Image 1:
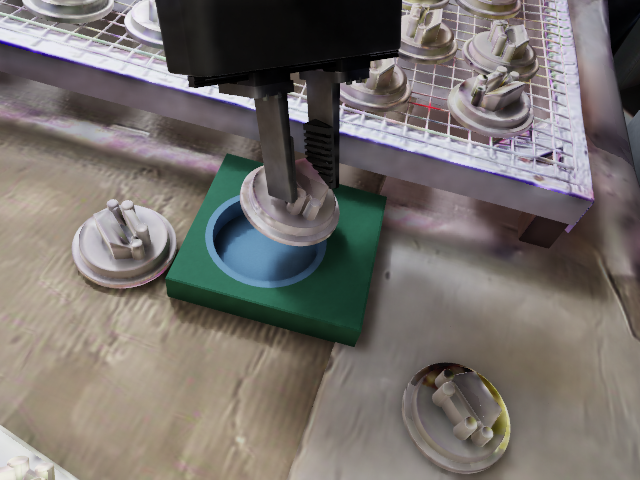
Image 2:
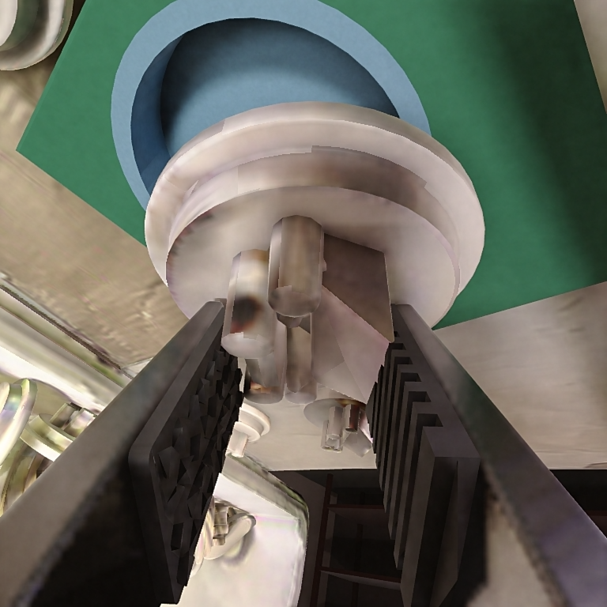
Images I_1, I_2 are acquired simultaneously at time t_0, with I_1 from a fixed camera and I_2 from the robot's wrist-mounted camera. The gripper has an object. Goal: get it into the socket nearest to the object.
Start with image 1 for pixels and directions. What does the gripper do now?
Swing the object's tail end 10 degrees to the left, pivoting on its leading end. Move the object 11.8 mm to the left and 10.3 mm nearer to the camera. Then push it straight in.
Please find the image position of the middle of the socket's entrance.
(267, 236)
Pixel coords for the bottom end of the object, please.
(289, 205)
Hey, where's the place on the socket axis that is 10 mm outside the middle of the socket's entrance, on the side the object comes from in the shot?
(268, 227)
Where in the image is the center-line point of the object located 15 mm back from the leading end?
(296, 190)
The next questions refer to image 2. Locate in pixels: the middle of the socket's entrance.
(268, 188)
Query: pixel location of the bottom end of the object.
(312, 255)
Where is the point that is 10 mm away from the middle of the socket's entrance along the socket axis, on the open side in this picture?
(258, 211)
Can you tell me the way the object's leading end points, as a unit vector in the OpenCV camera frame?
[0.04, -0.83, 0.56]
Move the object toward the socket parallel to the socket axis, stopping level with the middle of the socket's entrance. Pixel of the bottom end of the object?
(327, 194)
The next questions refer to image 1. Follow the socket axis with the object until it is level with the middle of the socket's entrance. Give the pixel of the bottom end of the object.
(285, 227)
